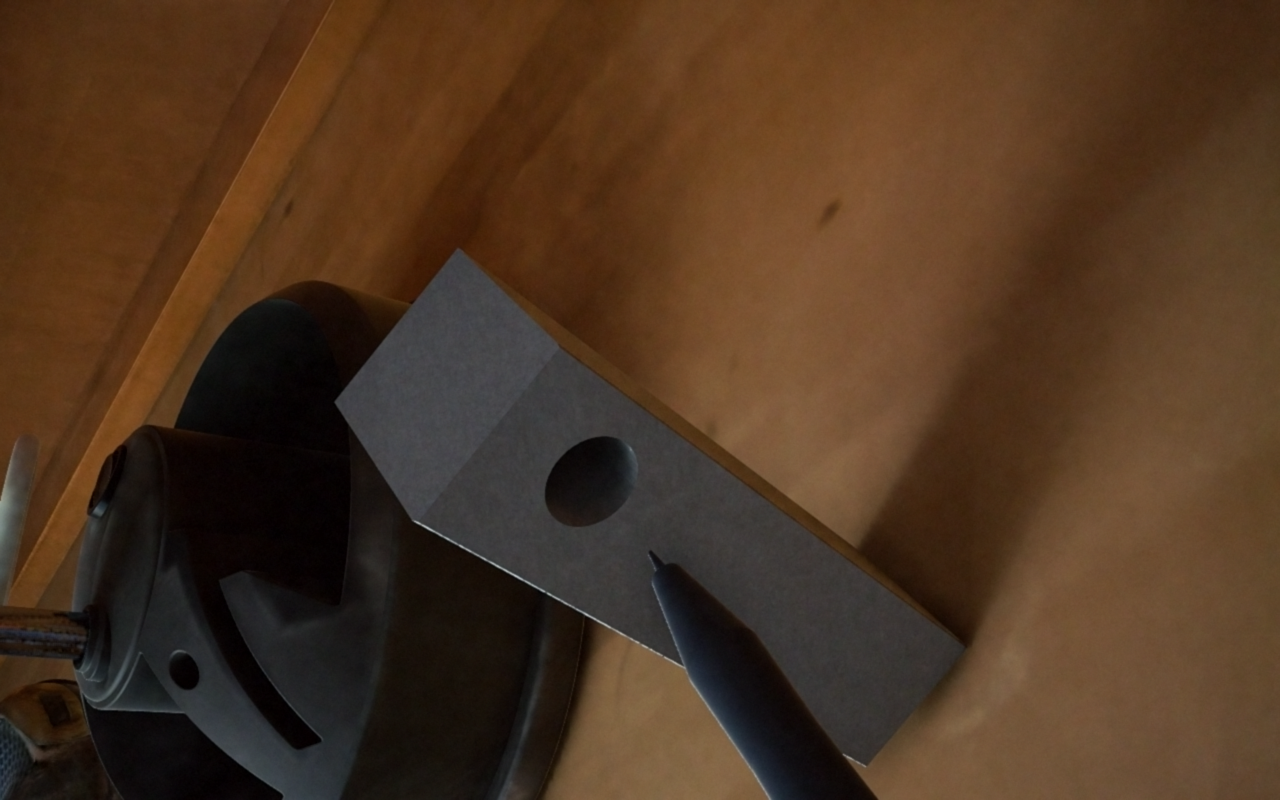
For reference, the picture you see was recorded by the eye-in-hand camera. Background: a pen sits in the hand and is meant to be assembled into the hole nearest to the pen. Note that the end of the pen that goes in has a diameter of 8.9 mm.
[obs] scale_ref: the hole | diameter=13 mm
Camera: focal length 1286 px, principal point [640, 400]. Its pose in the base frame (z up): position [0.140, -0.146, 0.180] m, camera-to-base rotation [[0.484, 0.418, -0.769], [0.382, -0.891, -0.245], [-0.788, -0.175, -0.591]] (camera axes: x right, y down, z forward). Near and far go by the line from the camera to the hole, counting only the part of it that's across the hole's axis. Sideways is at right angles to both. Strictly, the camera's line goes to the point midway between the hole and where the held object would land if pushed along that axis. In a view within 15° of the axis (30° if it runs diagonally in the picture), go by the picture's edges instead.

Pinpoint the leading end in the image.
[649, 551]

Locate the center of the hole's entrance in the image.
[592, 482]

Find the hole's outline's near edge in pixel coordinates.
[565, 452]

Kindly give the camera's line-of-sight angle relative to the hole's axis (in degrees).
41

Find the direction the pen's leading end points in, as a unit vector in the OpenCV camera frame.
[-0.41, -0.50, 0.76]

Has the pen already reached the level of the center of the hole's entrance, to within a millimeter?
no

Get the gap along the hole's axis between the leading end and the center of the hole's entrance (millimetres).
10

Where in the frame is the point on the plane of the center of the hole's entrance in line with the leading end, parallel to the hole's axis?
[610, 507]

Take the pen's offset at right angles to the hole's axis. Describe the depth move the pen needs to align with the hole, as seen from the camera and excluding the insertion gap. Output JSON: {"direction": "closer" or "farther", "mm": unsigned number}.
{"direction": "closer", "mm": 5}

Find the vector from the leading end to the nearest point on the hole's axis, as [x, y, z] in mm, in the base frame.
[0.1, 3.1, 4.4]

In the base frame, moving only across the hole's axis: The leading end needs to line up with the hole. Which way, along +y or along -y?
+y

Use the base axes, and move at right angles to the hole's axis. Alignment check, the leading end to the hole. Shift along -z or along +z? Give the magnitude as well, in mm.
4 mm +z

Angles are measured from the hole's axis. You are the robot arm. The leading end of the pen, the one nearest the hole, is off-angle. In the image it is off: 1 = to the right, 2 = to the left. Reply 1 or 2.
1

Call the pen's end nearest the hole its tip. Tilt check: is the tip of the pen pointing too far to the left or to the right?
right

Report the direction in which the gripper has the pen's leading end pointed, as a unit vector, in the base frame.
[-0.99, 0.11, -0.04]
